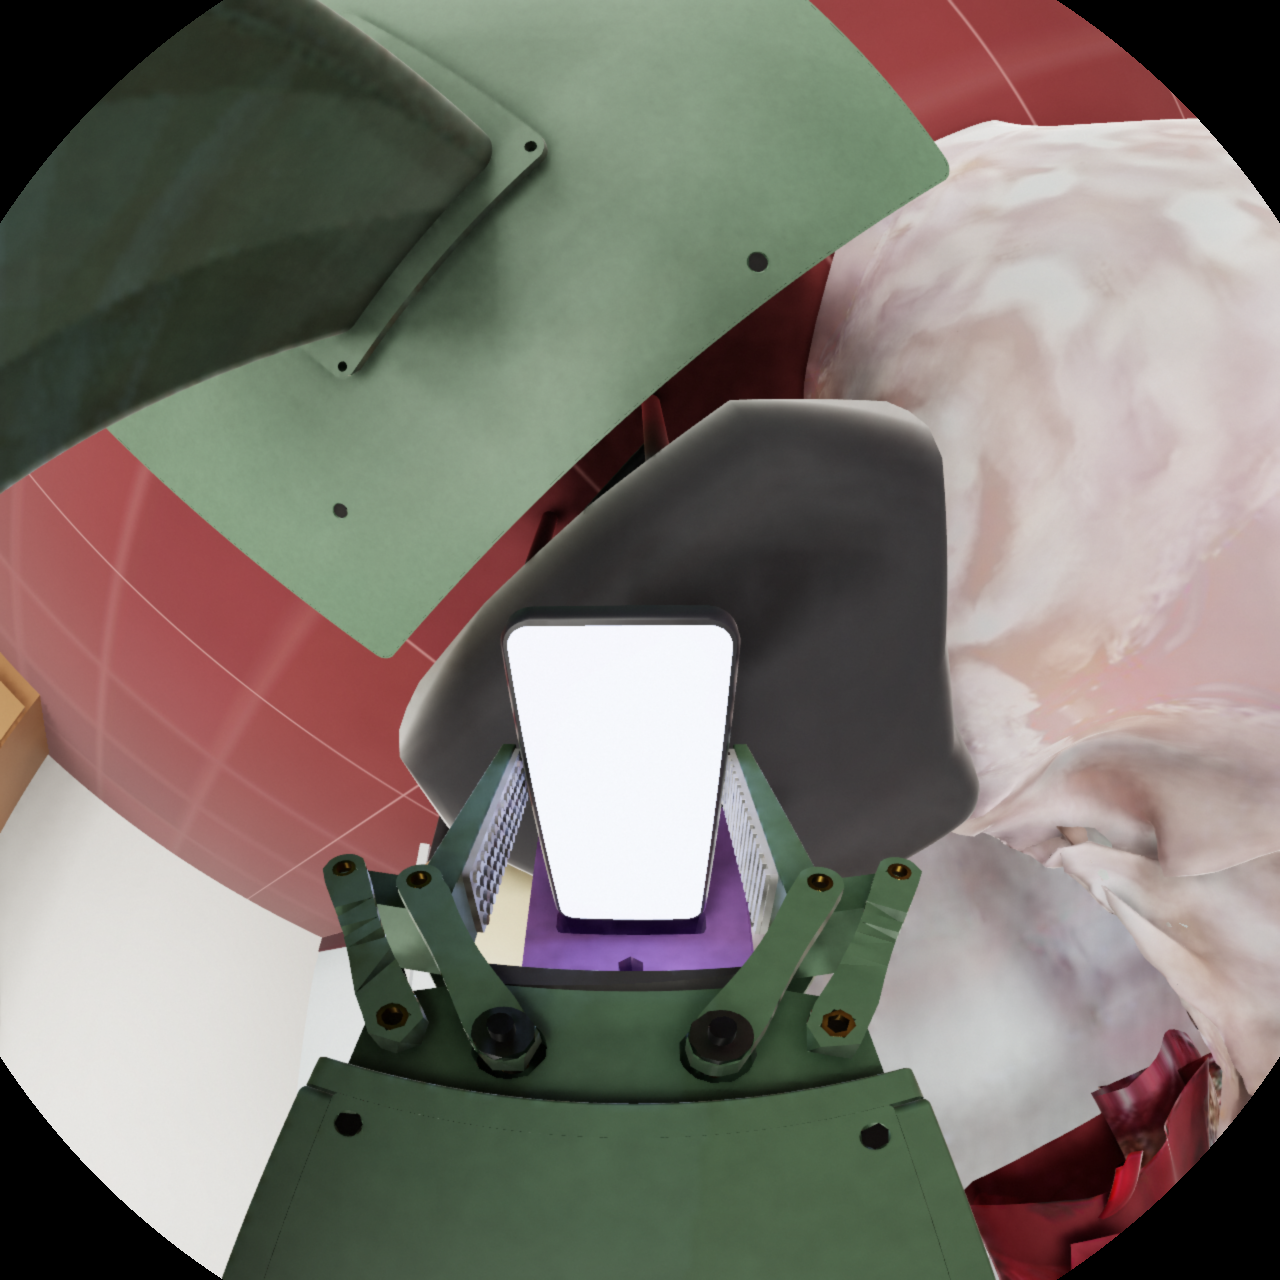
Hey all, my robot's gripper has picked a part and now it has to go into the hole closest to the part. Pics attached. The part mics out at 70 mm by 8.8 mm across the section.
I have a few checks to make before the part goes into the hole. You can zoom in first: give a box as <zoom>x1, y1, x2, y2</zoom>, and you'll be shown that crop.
<zoom>460, 530, 930, 1000</zoom>
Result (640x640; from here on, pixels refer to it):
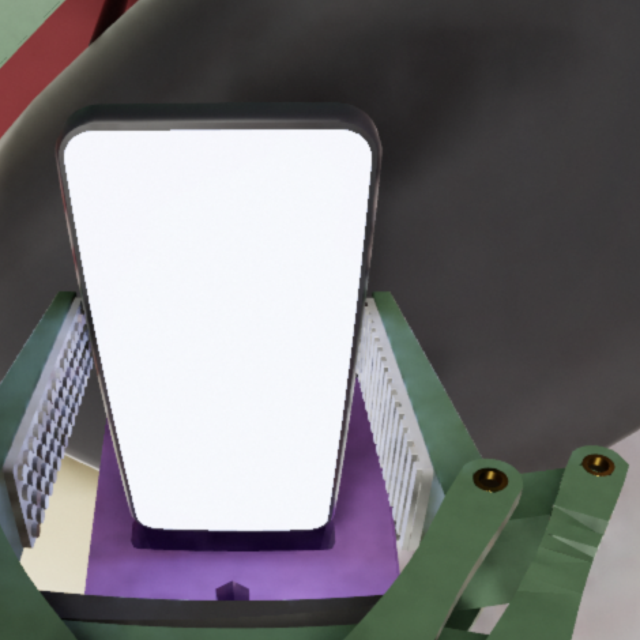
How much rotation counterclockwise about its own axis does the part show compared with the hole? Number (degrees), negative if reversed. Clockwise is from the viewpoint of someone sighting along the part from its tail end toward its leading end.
0
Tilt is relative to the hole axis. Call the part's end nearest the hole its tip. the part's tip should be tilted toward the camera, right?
no
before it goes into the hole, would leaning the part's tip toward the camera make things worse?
yes
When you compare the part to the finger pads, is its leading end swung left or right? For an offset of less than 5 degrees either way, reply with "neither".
neither
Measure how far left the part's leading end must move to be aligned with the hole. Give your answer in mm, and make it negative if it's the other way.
0
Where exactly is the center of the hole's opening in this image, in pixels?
(233,534)
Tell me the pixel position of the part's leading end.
(232,524)
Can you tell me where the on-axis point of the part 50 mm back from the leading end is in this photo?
(229,443)
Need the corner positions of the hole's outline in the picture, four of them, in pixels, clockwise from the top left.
(133,515), (333,516), (336,549), (130,548)
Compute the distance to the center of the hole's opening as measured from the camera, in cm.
27.6 cm
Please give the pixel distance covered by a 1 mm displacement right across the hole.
2.7
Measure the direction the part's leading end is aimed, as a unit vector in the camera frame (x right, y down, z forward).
[0.01, 0.86, 0.50]
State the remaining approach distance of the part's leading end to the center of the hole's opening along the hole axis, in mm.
11 mm
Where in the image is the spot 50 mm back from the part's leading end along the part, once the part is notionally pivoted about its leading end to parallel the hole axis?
(229,463)
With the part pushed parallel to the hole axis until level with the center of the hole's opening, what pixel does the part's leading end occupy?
(233,535)
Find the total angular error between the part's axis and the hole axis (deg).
8 degrees
